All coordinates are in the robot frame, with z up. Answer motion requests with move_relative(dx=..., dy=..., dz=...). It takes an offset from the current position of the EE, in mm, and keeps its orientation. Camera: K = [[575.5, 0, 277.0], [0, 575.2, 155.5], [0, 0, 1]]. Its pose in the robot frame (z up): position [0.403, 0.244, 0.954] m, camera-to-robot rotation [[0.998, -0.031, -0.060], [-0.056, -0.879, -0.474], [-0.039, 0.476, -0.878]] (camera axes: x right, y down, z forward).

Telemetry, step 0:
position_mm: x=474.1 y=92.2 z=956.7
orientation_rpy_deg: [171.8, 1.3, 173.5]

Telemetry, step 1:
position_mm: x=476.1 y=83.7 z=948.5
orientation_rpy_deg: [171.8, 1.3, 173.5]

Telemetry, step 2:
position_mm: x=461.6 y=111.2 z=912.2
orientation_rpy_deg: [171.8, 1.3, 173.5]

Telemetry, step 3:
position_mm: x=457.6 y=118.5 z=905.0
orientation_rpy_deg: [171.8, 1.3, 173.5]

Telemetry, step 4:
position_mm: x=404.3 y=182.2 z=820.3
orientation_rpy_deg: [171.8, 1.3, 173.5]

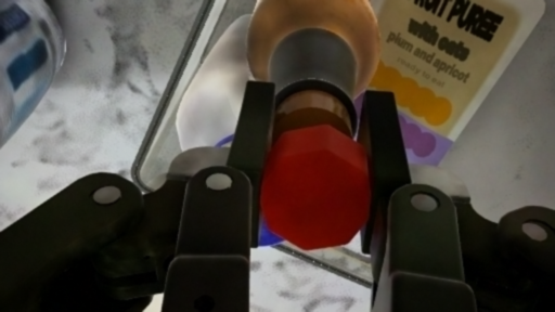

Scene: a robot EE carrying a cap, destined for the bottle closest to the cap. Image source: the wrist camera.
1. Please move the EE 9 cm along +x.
move_relative(dx=90.0, dy=0.0, dz=0.0)
